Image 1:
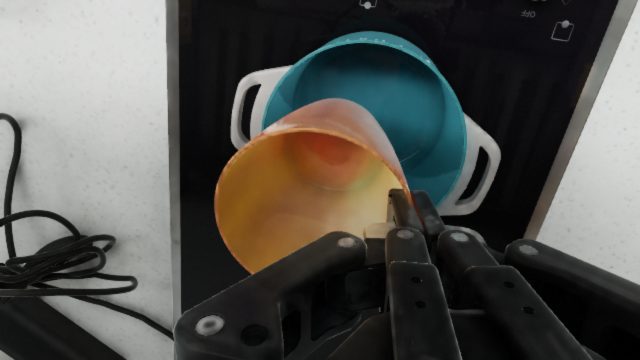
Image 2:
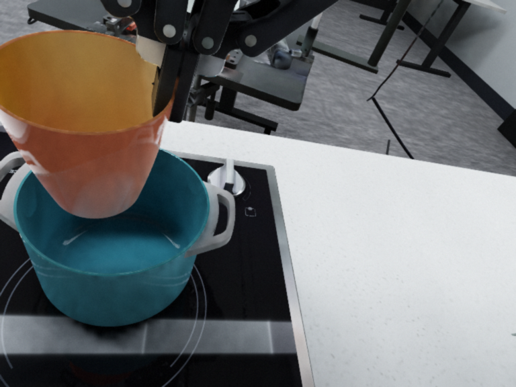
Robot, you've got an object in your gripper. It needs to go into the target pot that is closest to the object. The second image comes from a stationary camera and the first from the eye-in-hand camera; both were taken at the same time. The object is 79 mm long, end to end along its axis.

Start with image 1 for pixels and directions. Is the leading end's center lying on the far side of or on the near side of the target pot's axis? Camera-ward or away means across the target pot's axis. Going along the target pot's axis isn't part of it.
near side
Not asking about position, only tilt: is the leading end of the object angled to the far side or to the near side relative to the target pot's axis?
near side
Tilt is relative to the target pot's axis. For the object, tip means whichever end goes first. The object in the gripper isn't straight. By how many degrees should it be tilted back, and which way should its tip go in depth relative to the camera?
4°, tip away from the camera
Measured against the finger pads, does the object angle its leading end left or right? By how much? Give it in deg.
7° right
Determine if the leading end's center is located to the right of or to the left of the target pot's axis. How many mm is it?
13 mm left
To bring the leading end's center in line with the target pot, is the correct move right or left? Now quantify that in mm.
13 mm right
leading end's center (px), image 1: [336, 141]
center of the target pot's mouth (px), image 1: [360, 147]
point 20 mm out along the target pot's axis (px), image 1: [357, 160]
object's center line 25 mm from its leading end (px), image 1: [330, 162]
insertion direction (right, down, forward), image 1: [0.15, -0.41, 0.90]
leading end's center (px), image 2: [98, 186]
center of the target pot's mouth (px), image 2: [120, 196]
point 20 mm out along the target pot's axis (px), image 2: [120, 173]
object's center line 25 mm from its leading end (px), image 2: [95, 158]
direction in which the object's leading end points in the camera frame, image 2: [-0.27, 0.63, 0.73]
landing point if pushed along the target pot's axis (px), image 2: [98, 191]
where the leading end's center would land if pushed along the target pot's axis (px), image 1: [337, 139]
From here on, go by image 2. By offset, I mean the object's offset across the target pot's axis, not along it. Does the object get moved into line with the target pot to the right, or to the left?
right
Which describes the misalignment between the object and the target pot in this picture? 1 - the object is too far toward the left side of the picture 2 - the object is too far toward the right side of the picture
1
